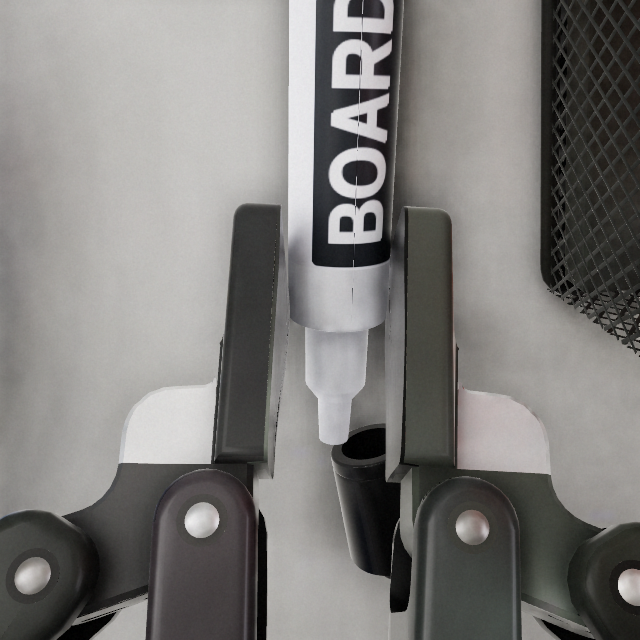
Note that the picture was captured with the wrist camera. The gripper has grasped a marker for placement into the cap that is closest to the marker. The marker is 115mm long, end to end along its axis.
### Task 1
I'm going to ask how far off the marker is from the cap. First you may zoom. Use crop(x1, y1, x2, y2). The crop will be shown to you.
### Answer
crop(160, 310, 440, 590)
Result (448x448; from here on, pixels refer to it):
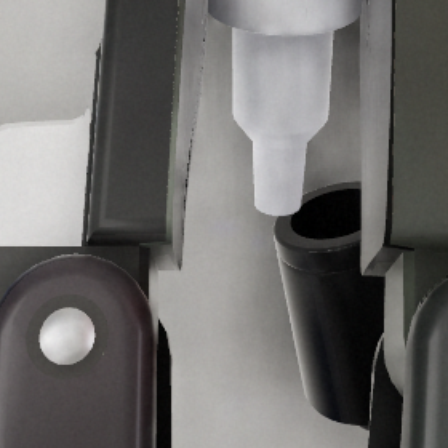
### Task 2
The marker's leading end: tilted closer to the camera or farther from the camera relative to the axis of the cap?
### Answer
farther
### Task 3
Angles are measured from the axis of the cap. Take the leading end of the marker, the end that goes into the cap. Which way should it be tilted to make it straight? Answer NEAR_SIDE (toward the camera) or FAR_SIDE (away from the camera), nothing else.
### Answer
NEAR_SIDE
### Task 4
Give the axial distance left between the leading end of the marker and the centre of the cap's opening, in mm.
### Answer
3.2 mm
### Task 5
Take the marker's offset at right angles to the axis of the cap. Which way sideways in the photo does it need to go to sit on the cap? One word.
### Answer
right
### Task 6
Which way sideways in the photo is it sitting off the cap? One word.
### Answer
left
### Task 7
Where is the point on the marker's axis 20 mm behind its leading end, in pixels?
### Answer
(282, 46)
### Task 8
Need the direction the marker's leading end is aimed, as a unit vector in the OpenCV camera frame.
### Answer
[-0.02, 0.94, 0.33]
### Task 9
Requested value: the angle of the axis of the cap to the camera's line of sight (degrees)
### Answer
61°
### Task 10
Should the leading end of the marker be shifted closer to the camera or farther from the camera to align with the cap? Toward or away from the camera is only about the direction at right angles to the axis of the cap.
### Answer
farther
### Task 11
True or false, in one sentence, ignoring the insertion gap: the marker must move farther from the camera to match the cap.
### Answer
True, it must move farther from the camera.
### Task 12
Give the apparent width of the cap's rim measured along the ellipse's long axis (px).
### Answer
94 px
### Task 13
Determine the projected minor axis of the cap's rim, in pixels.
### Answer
46 px
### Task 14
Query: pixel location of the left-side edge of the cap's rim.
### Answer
(290, 225)
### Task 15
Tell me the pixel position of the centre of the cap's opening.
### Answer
(336, 213)
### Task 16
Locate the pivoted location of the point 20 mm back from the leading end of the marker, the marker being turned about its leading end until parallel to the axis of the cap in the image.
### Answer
(232, 50)
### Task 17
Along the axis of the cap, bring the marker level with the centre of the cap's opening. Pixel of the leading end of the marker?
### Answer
(284, 236)
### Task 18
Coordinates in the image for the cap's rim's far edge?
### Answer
(329, 192)
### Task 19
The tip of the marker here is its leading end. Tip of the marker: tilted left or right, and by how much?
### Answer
Left by 15°
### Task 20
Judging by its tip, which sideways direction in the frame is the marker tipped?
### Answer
Left
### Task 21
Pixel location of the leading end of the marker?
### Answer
(277, 212)
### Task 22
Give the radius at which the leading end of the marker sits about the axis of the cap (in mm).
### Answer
6.8 mm
